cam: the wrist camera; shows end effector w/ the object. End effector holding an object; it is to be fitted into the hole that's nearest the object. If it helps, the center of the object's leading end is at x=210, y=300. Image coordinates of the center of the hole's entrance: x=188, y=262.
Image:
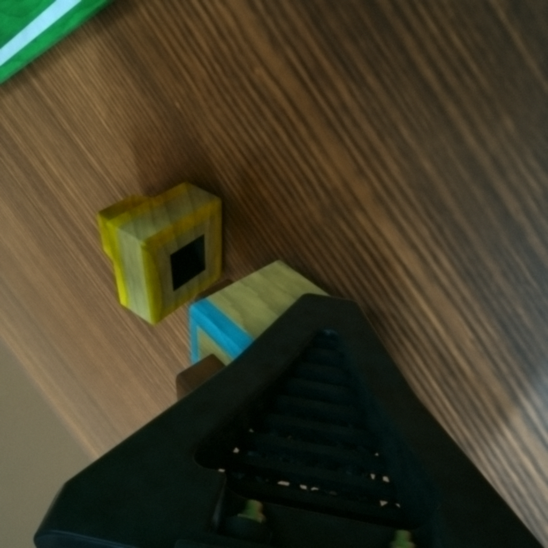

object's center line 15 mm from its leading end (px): x=243, y=328
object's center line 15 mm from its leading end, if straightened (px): x=249, y=324
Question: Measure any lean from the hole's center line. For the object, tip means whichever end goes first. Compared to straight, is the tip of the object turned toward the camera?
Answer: No
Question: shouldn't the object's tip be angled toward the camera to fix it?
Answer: yes
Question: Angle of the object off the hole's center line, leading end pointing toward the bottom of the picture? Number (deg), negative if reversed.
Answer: -8
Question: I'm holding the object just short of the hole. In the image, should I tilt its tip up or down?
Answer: Down
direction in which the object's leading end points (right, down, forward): [-0.68, -0.50, 0.53]
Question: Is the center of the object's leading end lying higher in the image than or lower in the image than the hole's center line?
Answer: lower
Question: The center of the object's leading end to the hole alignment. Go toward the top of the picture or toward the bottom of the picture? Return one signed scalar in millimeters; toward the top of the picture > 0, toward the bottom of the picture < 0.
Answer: +6.3
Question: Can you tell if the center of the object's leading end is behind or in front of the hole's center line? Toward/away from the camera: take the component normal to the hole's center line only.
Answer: behind
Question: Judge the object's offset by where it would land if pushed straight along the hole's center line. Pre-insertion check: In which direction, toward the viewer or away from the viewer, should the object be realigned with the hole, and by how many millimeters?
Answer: Toward the viewer, 4.9 mm
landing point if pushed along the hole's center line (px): x=185, y=285
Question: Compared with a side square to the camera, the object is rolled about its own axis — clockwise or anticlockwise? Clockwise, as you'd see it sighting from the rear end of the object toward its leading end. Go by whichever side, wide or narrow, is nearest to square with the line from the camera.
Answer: clockwise
